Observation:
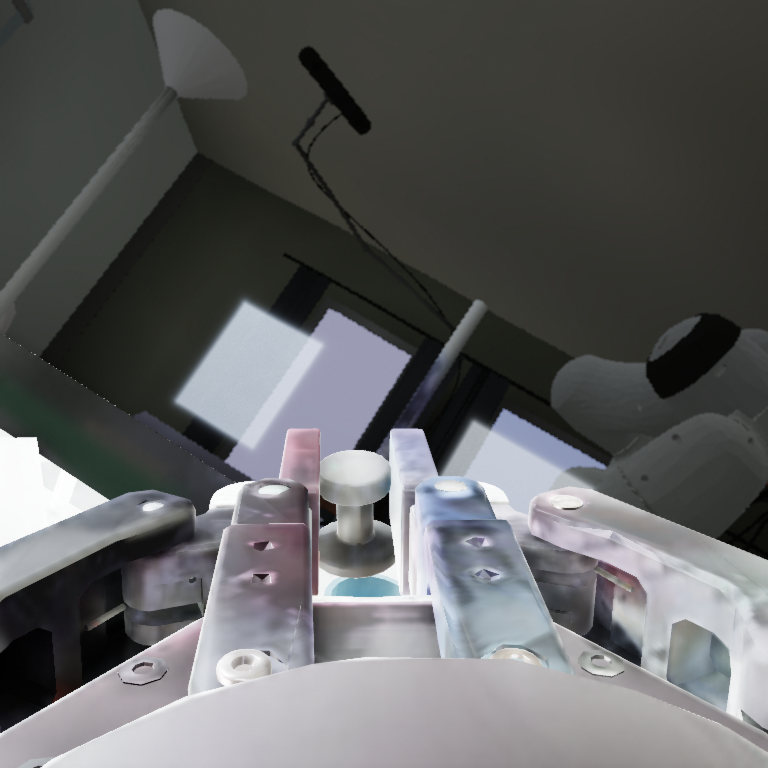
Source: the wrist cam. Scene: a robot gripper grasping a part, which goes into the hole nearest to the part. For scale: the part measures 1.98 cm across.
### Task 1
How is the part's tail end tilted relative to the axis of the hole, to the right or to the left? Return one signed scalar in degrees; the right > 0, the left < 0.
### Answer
-11

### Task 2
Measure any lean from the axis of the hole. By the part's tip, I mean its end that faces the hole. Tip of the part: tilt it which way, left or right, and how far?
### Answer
11° to the left

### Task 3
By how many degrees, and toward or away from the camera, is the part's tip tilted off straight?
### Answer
2 degrees, away from the camera.

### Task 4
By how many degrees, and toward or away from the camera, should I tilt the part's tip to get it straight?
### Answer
2 degrees, toward the camera.

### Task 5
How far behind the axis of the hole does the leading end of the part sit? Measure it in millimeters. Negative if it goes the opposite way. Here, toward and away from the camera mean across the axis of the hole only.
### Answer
-4.5

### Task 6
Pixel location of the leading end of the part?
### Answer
(356,552)

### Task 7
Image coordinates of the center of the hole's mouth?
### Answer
(373,603)

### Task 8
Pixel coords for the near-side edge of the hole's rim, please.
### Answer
(368,632)

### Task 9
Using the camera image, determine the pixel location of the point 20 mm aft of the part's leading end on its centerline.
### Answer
(353,474)

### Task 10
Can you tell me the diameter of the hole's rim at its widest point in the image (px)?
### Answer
88 px

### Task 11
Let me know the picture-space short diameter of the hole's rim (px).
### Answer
55 px

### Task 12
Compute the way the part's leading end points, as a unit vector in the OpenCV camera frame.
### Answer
[0.01, 0.92, 0.39]

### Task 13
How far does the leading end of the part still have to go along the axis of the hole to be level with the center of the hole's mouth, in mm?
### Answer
15.7 mm

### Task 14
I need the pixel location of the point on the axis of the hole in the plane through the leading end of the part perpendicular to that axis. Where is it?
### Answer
(386,548)

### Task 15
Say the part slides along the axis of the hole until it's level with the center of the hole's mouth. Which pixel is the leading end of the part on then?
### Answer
(344,609)

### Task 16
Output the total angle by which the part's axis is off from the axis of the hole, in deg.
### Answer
12°
